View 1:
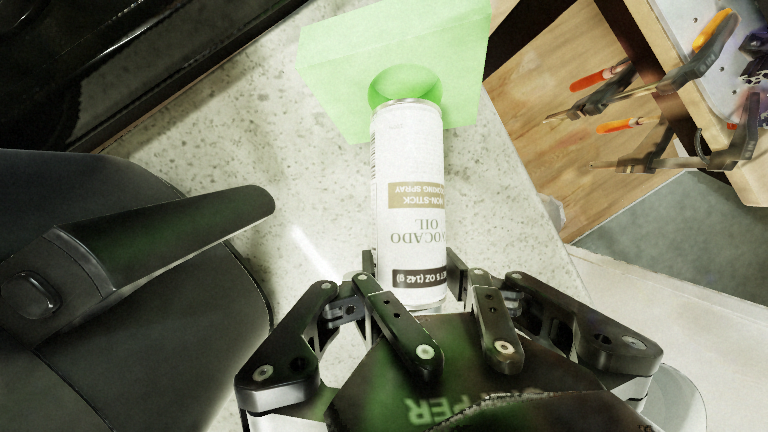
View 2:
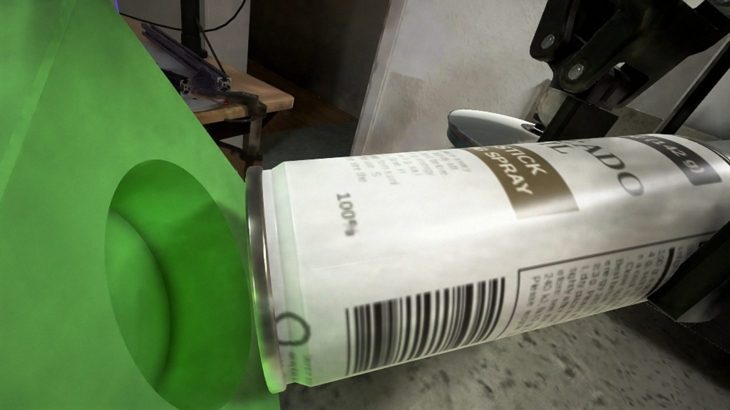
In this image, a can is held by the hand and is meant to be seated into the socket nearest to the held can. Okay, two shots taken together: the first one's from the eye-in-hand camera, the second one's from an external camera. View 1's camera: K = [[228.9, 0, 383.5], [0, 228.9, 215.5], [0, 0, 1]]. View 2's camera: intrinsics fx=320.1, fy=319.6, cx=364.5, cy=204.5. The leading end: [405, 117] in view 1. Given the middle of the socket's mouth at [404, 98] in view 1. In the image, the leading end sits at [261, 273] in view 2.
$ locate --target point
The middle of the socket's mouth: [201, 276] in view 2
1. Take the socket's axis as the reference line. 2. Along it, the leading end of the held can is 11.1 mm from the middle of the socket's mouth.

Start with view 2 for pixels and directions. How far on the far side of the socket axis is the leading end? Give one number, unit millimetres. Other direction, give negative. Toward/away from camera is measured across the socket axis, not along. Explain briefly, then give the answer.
View 2: leading end at [261, 273], socket at [201, 276]
View 1: leading end at [405, 117], socket at [404, 98]
Let g be the gap along the axis, d the offset away from view 2's camera, and s the offset downward in view 2
s ≈ 3.4 mm
In view 2 it looks 12.2 mm out along the axis: 0.9 g + 0.43 d - 0.01 s = 12.2
In view 1 it looks 0.3 mm across the axis (right is positive): 0.58 d - 0.81 s = 0.3
Solving: g = 11.1 mm, d = 5.3 mm
=> +5.3
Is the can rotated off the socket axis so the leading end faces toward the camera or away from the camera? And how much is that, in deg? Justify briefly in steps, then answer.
If it were straight, the can would be seen about 73° from end-on
It's seen about 86° from end-on
Its tail end leans 86 - 73 = 13° away from the camera, so its leading end points toward the camera
=> 13° toward
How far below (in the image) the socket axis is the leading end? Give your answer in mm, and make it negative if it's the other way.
+3.4
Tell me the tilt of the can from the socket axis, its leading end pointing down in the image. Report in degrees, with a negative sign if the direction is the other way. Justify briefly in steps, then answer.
Leading end at [261, 273]
50 mm back along its center line: [449, 243]
If it were straight, that would be at [458, 213]
The difference has a component of 28.9 px down in the image
At about 3.84 px/mm, that's 28.9 / 3.84 = 7.5 mm
Its tail end leans asin(7.5 / 50) = 9° that way, so its leading end points up in the image
=> -9
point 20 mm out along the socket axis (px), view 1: [405, 121]
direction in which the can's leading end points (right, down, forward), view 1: [-0.02, -1.00, 0.04]
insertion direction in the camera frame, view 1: [0.01, -0.95, 0.30]
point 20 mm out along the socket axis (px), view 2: [289, 249]
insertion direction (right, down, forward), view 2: [-0.96, 0.29, -0.06]
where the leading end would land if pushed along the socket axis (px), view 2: [215, 287]
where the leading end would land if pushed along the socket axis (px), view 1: [405, 104]
